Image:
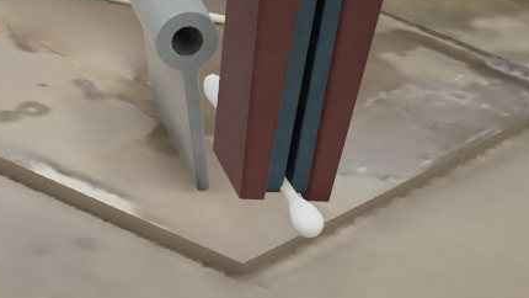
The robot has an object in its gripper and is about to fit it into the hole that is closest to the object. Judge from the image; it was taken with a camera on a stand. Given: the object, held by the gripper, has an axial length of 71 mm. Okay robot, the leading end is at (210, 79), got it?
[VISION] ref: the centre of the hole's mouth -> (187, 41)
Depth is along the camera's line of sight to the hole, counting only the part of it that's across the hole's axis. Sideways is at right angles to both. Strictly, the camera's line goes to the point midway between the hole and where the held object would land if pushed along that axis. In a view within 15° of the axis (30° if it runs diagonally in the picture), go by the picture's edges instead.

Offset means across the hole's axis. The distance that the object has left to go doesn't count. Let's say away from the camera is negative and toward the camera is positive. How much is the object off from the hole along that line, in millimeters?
-2.2 mm

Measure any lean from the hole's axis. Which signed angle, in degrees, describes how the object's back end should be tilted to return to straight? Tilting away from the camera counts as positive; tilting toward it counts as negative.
+4°

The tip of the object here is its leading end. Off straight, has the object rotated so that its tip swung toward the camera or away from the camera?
Away from the camera

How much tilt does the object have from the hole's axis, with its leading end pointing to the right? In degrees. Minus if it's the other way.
-3

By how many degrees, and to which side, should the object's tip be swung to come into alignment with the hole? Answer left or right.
3 degrees, right

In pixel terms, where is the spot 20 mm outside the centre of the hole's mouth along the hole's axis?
(211, 85)

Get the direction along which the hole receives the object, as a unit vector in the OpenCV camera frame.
[-0.24, -0.46, 0.85]

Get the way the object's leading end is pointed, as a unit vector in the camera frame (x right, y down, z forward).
[-0.25, -0.39, 0.88]

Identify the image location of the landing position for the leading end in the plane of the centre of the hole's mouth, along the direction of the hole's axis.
(193, 49)

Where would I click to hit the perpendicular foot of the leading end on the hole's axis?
(204, 71)
